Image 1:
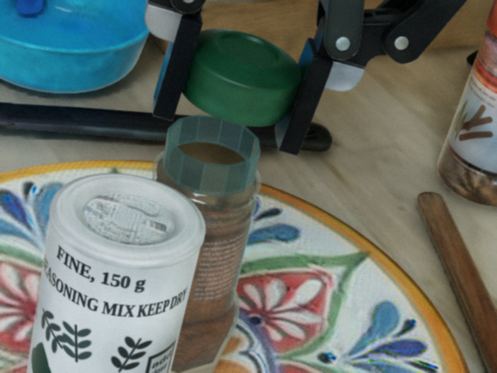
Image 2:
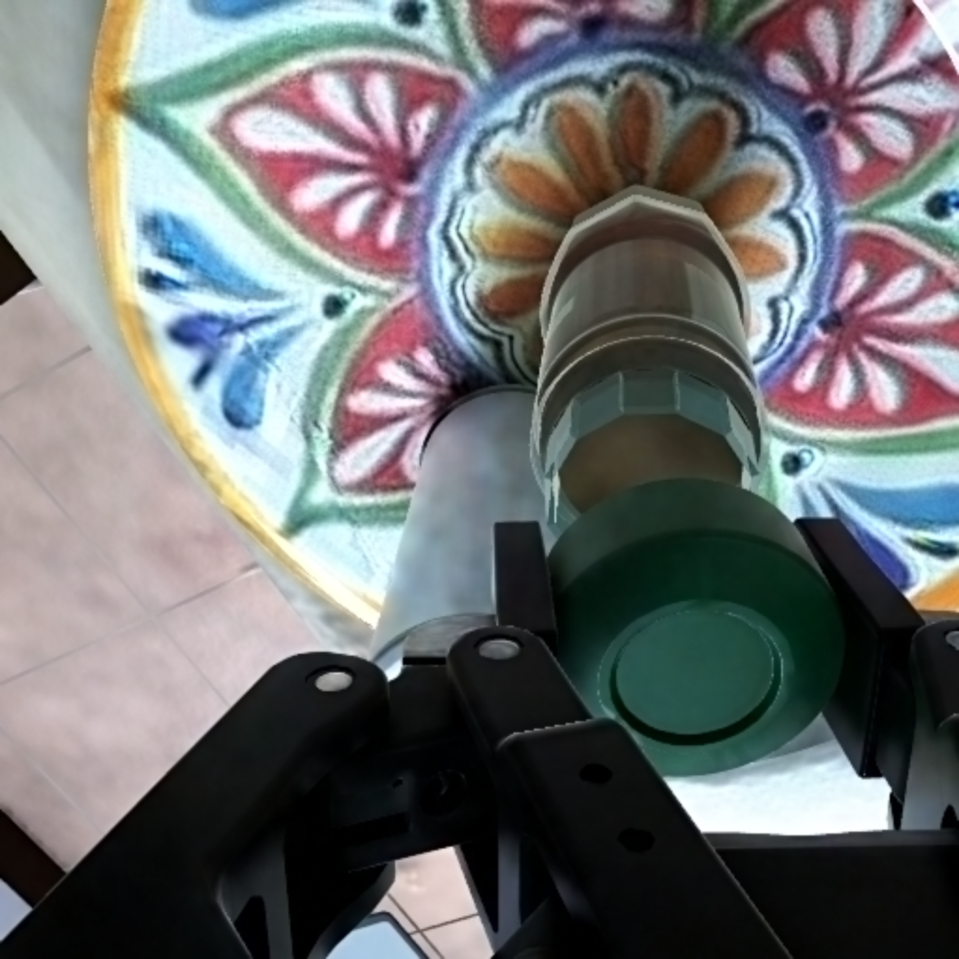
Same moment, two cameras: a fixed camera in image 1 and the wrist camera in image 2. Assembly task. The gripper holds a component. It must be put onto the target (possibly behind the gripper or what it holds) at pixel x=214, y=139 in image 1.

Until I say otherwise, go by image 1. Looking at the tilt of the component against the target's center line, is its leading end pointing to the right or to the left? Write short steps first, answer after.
Leading end at (233, 95)
10 mm back along its center line: (241, 70)
If it were straight, that would be at (238, 70)
The difference has a component of 2.9 px to the right
At about 2.89 px/mm, that's 2.9 / 2.89 = 1.0 mm
Its tail end leans asin(1.0 / 10) = 6° that way, so its leading end points to the left
So: Left
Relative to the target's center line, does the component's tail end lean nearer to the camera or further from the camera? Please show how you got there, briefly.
Leading end at (233, 95)
10 mm back along its center line: (241, 70)
If it were straight, that would be at (238, 70)
The difference has a component of 0.6 px further from the camera
At about 1.4 px/mm, that's 0.6 / 1.4 = 0.4 mm
Its tail end leans asin(0.4 / 10) = 2° that way, so its leading end points nearer to the camera
So: Further
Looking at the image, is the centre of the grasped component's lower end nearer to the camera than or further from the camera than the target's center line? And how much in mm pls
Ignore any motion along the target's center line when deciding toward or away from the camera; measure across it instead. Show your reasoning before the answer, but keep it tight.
Image 1: leading end at (233, 95), target at (214, 139)
Image 2: leading end at (674, 598), target at (651, 501)
Let g be the gap along the axis, d the offset away from image 1's camera, and s the offset to the right in image 1
s ≈ 3.3 mm
In image 1 it looks 16.5 mm out along the axis: 0.84 g + 0.54 d = 16.5
In image 2 it looks 14.1 mm out along the axis: 0.53 g - 0.83 d + 0.18 s = 14.1
Solving: g = 21.3 mm, d = -2.6 mm
So: 2.6 mm nearer
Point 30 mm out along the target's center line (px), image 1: (229, 68)
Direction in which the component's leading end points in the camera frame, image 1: [-0.29, 0.80, 0.52]
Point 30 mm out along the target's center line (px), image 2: (656, 616)
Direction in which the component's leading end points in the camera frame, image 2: [0.00, -0.48, 0.88]
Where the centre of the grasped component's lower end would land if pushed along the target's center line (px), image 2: (668, 518)
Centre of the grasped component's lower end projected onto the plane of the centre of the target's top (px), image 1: (222, 145)
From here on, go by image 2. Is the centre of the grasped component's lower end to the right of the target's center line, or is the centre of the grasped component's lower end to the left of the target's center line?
Right
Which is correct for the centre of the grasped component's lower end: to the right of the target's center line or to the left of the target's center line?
Right
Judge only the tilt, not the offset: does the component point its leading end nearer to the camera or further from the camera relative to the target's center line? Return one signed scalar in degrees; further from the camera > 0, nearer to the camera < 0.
1
